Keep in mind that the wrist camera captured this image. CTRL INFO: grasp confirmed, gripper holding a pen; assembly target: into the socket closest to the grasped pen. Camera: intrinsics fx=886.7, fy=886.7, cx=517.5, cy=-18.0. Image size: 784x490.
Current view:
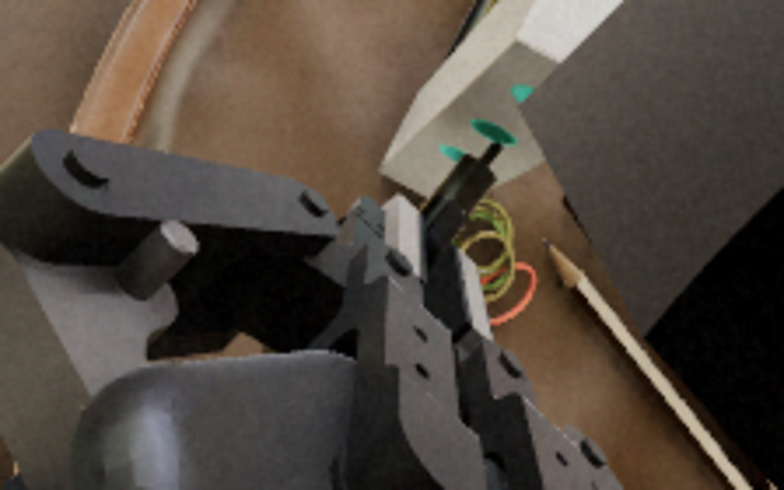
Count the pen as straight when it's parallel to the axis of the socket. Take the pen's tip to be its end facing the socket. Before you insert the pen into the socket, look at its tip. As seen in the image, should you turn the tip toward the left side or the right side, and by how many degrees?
The left side, 13.4 degrees
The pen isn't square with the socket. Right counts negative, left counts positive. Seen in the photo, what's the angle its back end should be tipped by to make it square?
-13.4°
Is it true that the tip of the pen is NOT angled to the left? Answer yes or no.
yes
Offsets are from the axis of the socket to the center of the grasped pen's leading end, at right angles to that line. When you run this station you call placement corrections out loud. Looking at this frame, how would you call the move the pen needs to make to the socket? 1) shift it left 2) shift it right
1
